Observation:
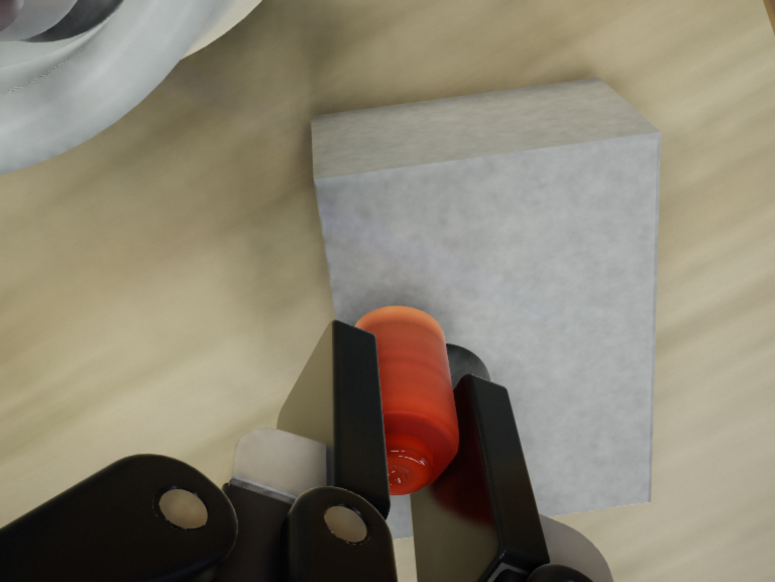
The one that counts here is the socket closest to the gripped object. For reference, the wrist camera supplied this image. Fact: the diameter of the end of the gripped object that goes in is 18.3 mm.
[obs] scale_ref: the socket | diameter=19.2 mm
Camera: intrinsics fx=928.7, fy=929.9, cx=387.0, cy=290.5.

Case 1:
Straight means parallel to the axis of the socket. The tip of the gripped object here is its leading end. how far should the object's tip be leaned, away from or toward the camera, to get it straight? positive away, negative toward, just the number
+12°
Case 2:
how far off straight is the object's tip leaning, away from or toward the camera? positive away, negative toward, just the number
-12°
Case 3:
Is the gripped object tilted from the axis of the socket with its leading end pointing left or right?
Right
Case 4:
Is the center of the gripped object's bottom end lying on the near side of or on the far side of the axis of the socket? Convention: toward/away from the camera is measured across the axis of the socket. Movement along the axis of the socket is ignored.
Near side
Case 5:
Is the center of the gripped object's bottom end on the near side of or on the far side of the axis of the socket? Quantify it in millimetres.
Near side, 13.1 mm
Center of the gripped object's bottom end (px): (397, 339)
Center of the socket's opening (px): (436, 390)
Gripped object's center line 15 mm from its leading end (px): (396, 407)
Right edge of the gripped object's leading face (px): (444, 334)
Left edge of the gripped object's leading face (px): (350, 344)
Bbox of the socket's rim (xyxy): [381, 343, 491, 435]
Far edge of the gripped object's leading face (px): (406, 372)
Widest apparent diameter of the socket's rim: 110 px
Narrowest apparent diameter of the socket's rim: 91 px
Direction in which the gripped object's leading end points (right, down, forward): [0.02, -0.65, 0.76]
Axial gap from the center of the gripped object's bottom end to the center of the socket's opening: 2.2 mm
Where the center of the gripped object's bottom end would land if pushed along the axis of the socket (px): (396, 333)
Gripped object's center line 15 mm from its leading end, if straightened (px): (407, 389)
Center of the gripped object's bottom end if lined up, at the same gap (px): (438, 397)
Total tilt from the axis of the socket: 15 deg
